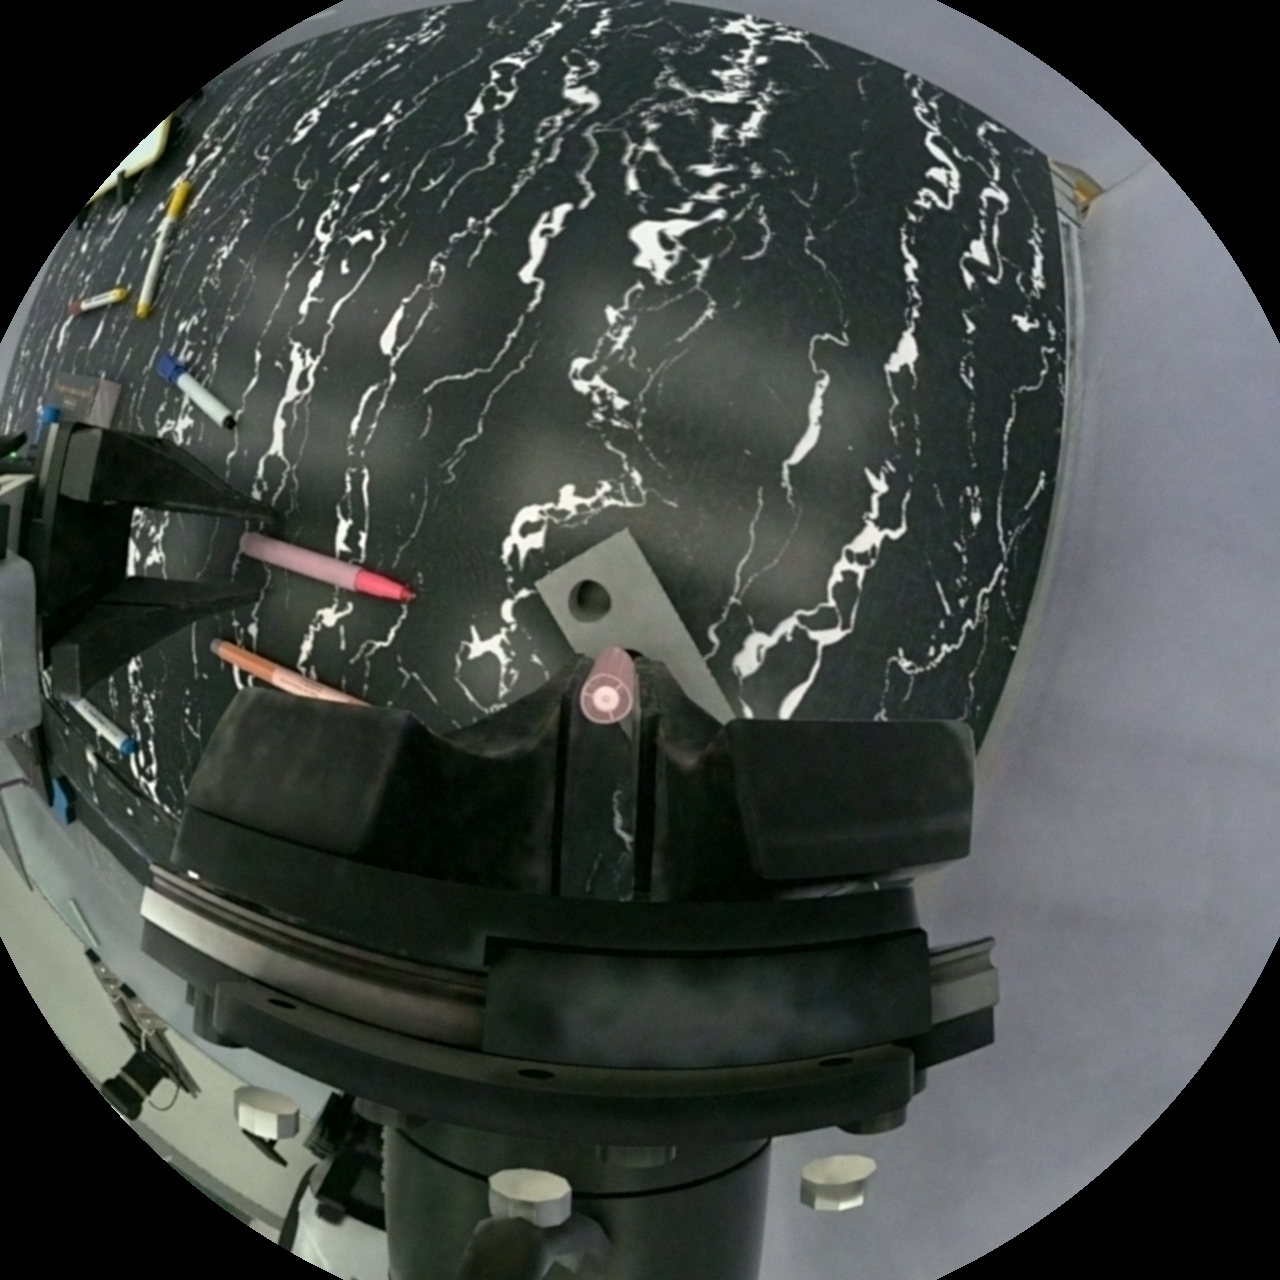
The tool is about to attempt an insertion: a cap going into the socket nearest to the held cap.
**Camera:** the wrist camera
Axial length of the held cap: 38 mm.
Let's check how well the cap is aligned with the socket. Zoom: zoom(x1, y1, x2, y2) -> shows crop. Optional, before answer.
zoom(540, 600, 670, 730)
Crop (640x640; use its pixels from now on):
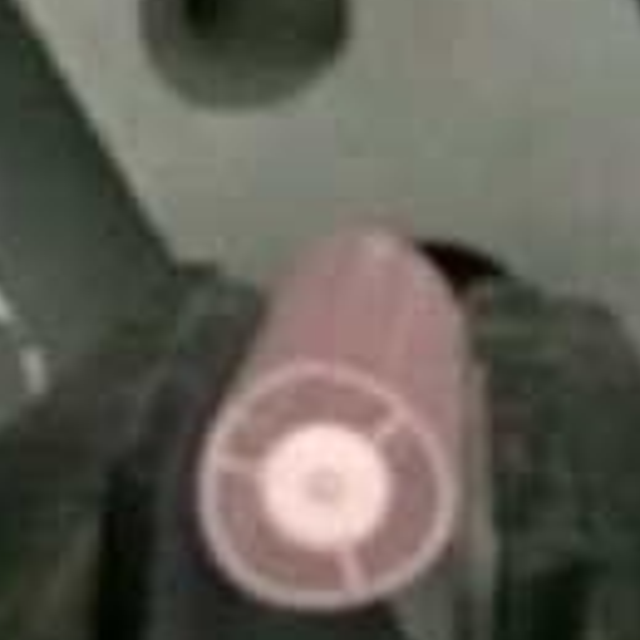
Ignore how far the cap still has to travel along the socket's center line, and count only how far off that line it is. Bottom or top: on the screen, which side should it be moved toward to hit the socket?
bottom
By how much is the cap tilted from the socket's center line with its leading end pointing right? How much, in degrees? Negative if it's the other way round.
-0.1
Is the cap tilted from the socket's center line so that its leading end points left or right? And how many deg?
left, 0.1°
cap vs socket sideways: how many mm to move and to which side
5 mm, right
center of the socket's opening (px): x=443, y=346
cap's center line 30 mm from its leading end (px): x=335, y=444
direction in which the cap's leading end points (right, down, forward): [0.00, -0.16, 0.99]
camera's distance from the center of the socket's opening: 16.0 cm
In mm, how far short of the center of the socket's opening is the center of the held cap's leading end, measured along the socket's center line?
Unclear from nearly end-on: about 2 to 19 mm. A side view would settle it.
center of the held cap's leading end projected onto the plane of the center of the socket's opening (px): x=370, y=302
